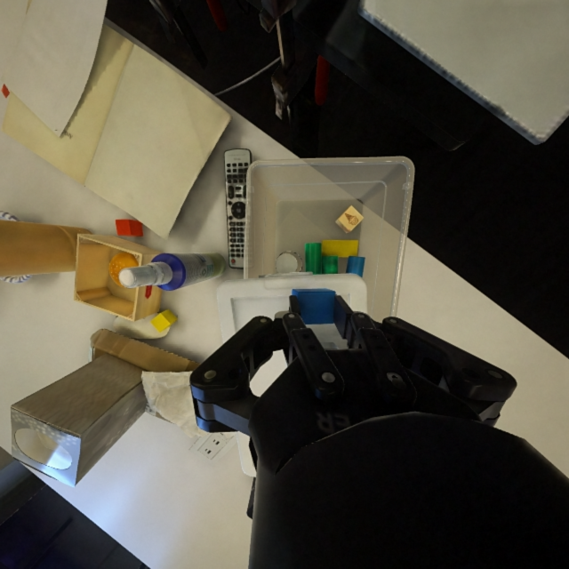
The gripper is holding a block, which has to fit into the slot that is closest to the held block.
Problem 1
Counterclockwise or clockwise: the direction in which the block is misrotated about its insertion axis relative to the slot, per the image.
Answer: counterclockwise
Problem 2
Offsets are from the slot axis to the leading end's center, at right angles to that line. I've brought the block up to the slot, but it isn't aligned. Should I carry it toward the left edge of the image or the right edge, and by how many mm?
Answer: The right edge, 7 mm
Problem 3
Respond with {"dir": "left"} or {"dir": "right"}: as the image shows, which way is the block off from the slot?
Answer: {"dir": "left"}
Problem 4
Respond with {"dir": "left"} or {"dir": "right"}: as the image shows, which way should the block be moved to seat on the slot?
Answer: {"dir": "right"}
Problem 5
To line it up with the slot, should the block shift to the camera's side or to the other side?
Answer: the camera's side
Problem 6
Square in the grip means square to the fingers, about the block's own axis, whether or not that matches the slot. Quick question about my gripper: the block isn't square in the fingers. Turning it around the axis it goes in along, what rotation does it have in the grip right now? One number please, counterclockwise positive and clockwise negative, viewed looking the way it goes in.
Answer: 7°
